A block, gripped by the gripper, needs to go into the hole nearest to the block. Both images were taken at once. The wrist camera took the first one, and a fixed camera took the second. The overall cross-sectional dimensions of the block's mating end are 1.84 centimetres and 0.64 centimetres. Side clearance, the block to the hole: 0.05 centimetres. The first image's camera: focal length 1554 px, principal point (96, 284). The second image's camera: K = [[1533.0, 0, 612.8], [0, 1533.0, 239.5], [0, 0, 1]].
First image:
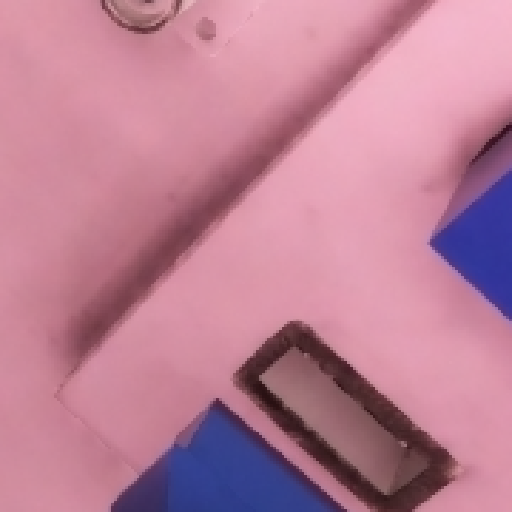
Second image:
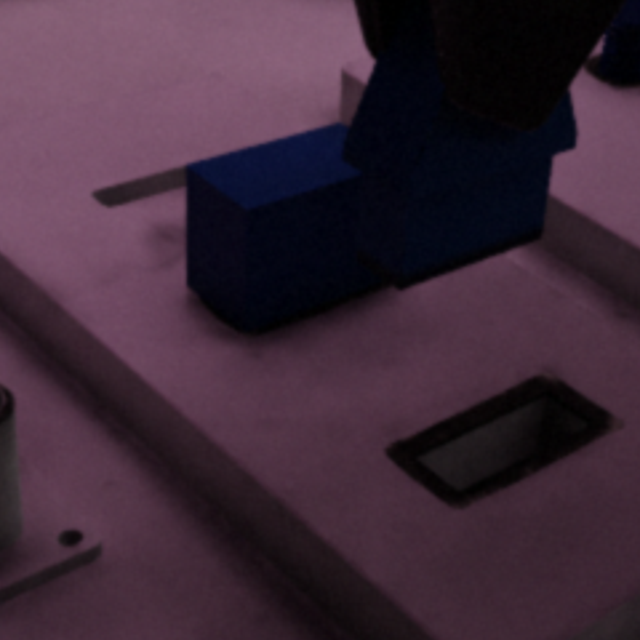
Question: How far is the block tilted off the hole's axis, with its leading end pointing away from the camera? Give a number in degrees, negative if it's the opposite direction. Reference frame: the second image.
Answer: -1
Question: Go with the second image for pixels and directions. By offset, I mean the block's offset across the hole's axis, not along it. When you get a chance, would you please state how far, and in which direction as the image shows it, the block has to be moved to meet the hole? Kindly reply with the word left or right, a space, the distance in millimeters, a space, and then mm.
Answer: right 7 mm
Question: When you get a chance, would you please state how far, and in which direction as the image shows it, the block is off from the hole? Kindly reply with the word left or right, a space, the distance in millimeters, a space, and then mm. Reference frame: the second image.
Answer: left 7 mm
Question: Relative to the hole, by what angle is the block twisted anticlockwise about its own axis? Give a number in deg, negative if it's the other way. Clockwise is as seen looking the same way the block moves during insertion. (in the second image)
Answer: 1
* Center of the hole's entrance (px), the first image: (342, 423)
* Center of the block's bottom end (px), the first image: (271, 481)
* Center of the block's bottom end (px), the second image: (452, 249)
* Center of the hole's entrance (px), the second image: (505, 438)
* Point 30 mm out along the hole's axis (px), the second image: (536, 186)
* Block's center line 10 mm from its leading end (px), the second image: (462, 157)
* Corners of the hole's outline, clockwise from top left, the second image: (410, 454), (547, 389), (595, 422), (458, 492)
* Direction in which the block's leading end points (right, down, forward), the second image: [-0.14, 0.87, 0.47]
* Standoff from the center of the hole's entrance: 22 mm
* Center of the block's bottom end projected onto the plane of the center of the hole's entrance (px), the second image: (435, 430)
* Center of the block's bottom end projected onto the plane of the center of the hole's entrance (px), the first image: (338, 363)
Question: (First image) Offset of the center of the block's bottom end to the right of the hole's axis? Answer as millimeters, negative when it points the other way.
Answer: -3
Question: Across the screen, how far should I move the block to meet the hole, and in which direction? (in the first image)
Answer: 3 mm to the right
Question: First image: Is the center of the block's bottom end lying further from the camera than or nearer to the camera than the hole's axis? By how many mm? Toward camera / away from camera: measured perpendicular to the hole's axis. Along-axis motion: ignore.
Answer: 7 mm nearer
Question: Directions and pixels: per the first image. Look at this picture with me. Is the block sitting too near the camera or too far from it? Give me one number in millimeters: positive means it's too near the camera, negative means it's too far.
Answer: +7 mm
